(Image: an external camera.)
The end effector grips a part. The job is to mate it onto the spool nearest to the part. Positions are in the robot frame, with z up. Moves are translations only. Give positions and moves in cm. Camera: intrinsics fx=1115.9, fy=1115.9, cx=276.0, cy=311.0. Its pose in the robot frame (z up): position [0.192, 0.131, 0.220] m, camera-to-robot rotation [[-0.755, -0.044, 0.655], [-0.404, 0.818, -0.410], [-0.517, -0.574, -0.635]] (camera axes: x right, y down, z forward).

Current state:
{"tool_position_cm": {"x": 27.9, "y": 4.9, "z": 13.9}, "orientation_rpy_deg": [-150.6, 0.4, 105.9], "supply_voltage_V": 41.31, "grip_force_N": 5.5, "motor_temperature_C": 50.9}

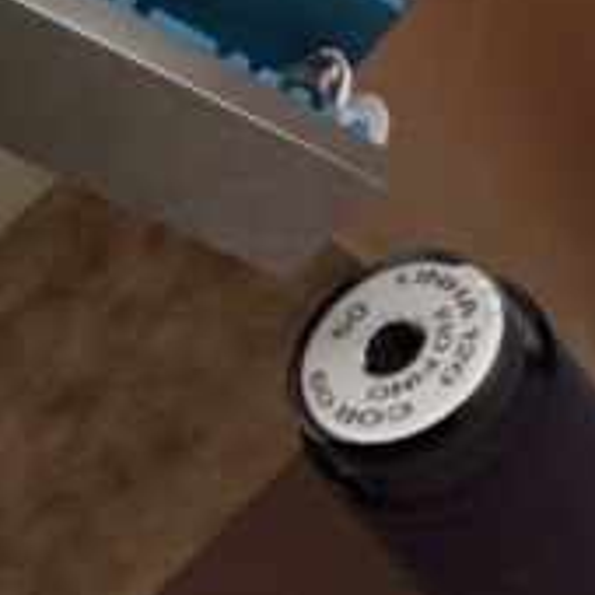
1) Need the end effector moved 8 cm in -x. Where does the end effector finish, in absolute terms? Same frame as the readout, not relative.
{"x": 19.9, "y": 4.9, "z": 13.9}
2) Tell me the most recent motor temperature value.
50.9 C
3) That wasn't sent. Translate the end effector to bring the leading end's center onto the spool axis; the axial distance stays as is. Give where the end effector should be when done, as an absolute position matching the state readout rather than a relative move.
{"x": 27.0, "y": 6.7, "z": 13.9}
